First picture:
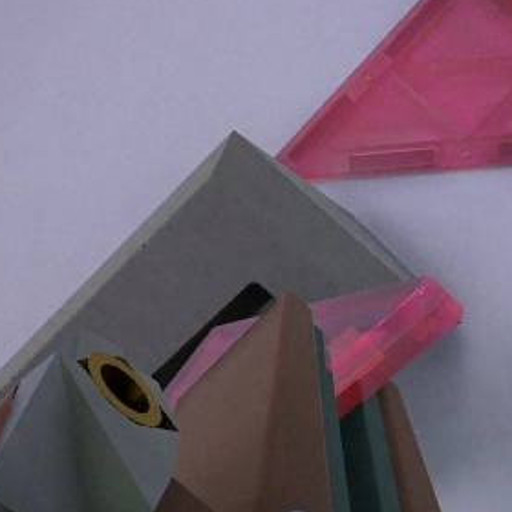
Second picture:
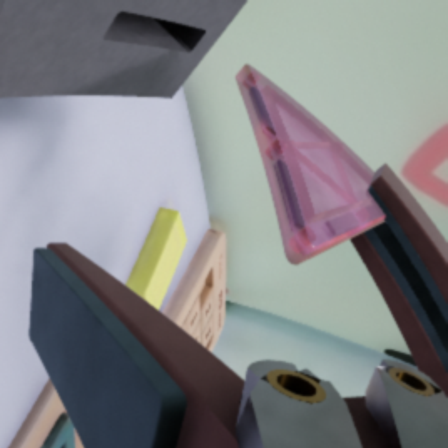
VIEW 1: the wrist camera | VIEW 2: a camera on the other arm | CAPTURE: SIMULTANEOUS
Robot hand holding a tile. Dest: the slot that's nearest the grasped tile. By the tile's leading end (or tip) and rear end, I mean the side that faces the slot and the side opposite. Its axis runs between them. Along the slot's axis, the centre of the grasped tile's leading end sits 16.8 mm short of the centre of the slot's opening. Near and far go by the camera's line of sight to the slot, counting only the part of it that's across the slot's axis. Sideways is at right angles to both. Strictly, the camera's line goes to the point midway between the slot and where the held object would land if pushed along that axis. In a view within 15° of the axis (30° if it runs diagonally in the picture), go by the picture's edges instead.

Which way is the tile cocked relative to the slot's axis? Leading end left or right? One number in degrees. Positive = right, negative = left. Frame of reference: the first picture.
1
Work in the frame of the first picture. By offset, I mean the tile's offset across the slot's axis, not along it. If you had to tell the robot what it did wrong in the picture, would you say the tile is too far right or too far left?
I'd say it's too far right.
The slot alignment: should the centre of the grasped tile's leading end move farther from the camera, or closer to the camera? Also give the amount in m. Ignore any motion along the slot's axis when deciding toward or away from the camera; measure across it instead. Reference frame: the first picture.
0.0173 m farther
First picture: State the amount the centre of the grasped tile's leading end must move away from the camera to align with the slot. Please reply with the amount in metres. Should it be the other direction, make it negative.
0.0173
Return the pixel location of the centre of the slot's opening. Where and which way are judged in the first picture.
[200, 363]
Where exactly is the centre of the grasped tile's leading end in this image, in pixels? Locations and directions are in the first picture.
[227, 338]
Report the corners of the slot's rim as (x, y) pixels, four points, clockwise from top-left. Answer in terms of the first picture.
[114, 410], [253, 279], [292, 313], [150, 441]
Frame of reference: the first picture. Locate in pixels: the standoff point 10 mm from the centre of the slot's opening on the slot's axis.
[189, 393]
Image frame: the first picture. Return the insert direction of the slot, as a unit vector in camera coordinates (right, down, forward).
[0.17, -0.37, 0.92]
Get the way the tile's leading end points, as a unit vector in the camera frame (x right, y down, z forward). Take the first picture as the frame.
[0.17, -0.35, 0.92]
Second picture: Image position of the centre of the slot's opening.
[159, 33]
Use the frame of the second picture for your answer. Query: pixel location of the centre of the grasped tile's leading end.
[240, 70]
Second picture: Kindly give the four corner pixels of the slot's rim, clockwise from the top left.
[119, 10], [207, 30], [190, 53], [101, 39]
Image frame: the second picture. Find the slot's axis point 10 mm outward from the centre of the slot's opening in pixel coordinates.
[183, 58]
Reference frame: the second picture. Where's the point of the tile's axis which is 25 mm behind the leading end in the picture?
[302, 139]
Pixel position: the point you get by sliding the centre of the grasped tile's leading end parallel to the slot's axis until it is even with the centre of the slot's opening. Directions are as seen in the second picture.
[201, 30]
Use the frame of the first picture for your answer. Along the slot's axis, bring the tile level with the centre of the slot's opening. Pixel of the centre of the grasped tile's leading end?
[243, 291]
